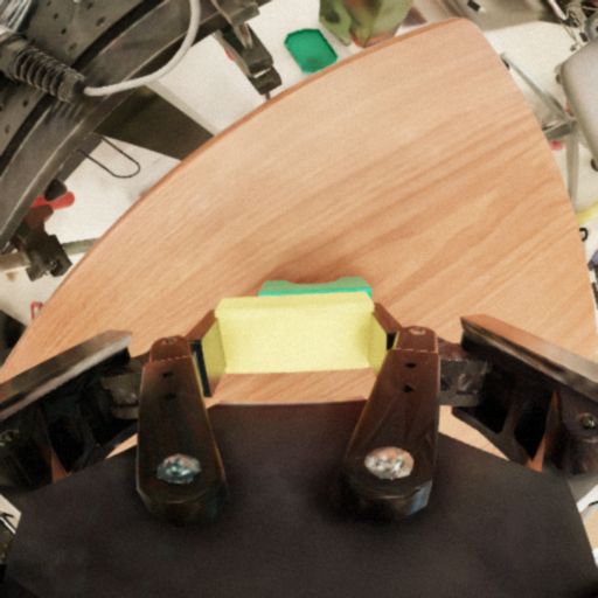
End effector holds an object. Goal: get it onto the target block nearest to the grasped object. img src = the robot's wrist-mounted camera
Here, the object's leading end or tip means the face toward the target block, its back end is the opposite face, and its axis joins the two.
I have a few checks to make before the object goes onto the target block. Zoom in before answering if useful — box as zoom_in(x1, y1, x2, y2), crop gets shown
zoom_in(150, 190, 410, 450)
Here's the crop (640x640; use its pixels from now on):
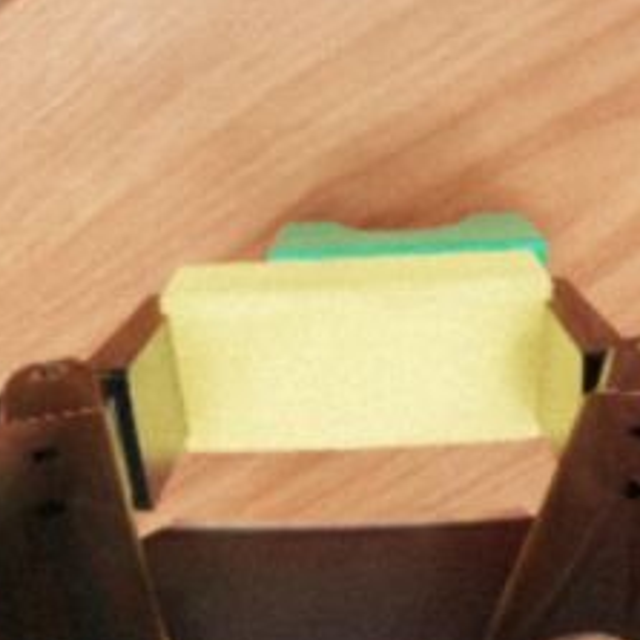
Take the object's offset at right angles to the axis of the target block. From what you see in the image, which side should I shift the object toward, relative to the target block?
The right
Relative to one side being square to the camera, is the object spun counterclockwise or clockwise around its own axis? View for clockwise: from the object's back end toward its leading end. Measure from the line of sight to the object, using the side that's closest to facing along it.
Counterclockwise
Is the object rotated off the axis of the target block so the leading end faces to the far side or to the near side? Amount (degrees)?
5.9 degrees to the near side
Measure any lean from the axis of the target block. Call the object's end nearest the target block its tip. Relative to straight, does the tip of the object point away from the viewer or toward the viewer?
toward
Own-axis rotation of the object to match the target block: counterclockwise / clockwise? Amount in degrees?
0.5 degrees counterclockwise
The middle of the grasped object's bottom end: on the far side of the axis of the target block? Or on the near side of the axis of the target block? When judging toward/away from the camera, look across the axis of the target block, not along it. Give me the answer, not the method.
Near side
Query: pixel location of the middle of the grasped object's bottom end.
[358, 333]
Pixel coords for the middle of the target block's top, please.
[409, 311]
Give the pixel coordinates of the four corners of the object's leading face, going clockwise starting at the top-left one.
[176, 262], [533, 247], [526, 395], [200, 408]
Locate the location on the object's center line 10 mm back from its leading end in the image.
[357, 360]
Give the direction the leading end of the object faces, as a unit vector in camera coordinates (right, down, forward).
[0.00, -0.37, 0.93]
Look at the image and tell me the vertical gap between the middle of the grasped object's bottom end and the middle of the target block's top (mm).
33.3
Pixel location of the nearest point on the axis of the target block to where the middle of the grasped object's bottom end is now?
[417, 373]
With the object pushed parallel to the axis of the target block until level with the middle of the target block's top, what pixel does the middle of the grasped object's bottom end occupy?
[361, 277]
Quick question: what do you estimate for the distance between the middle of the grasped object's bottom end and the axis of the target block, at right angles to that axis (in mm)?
12.8
